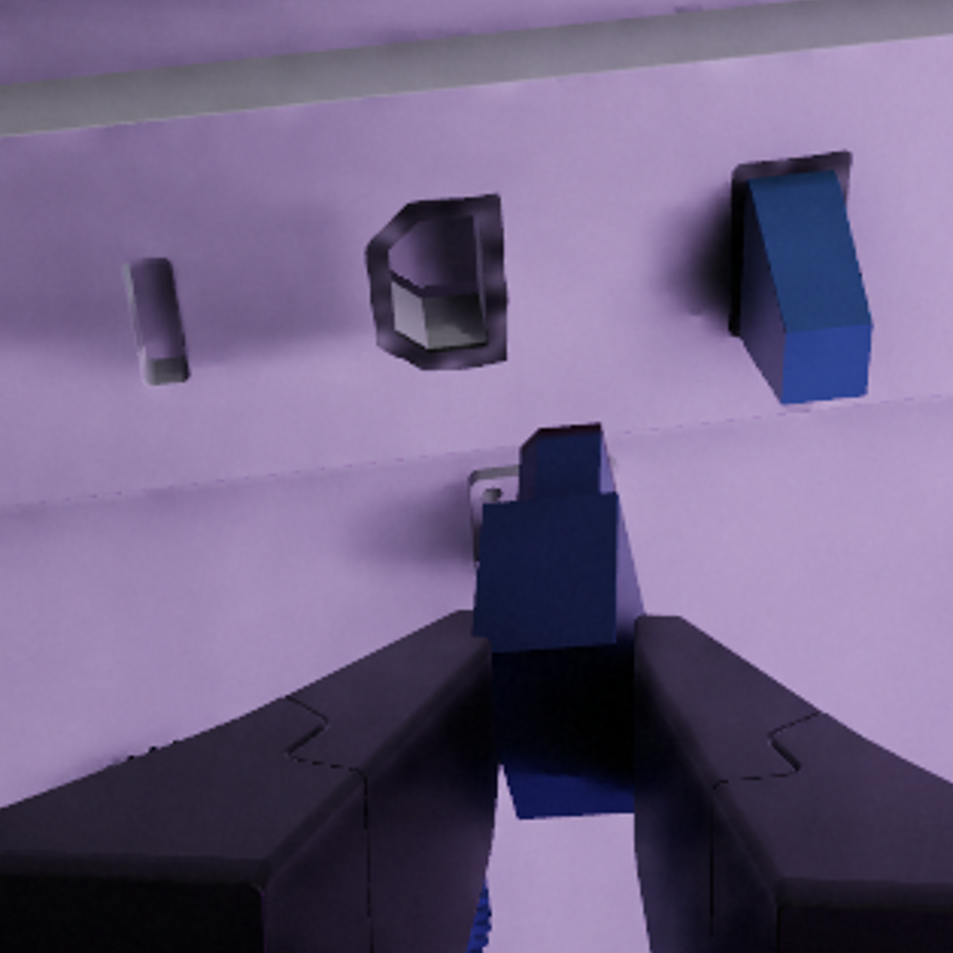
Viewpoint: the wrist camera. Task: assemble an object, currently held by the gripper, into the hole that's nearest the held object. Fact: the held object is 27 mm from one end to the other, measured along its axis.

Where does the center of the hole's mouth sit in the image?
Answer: (438, 287)

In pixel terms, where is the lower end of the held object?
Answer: (574, 491)

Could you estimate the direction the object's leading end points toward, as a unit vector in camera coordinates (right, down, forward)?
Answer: [0.07, -0.55, 0.83]

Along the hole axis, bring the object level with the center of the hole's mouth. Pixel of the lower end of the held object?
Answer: (529, 274)

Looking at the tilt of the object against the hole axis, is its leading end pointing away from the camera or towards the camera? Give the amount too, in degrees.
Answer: Away, 2°

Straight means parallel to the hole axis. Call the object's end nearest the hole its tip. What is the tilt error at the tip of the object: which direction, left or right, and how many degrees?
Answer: Right, 10°

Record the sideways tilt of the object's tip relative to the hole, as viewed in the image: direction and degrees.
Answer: Right, 10°
